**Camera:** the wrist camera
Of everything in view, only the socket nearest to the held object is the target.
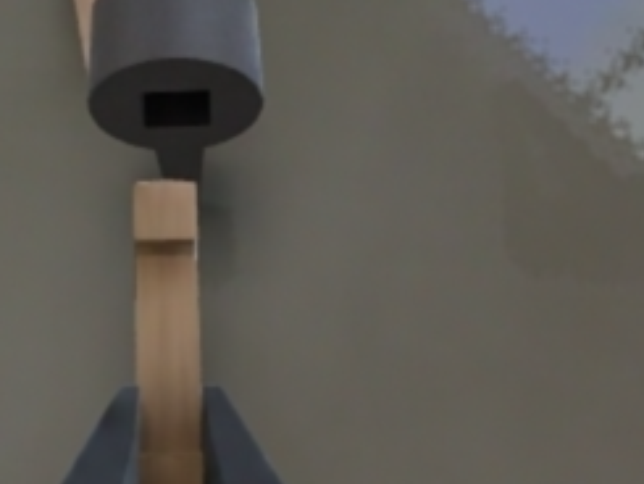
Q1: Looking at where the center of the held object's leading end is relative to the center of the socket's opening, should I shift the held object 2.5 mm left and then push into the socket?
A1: Not yet. That move goes the wrong way. Swing the held object's back end 8° to the near side, pivoting on its leading end. Twist it 3° counterclockwise, as seen from its back end. Move the held object 2.5 mm right. Then slide it straight in.
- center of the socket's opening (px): (176, 109)
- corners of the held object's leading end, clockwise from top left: (132, 175), (195, 174), (193, 191), (135, 192)
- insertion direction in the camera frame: [-0.02, -0.91, 0.41]
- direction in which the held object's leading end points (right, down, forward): [-0.03, -0.96, 0.28]
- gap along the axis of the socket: 15.8 mm
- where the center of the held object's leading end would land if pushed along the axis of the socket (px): (163, 110)
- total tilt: 8°
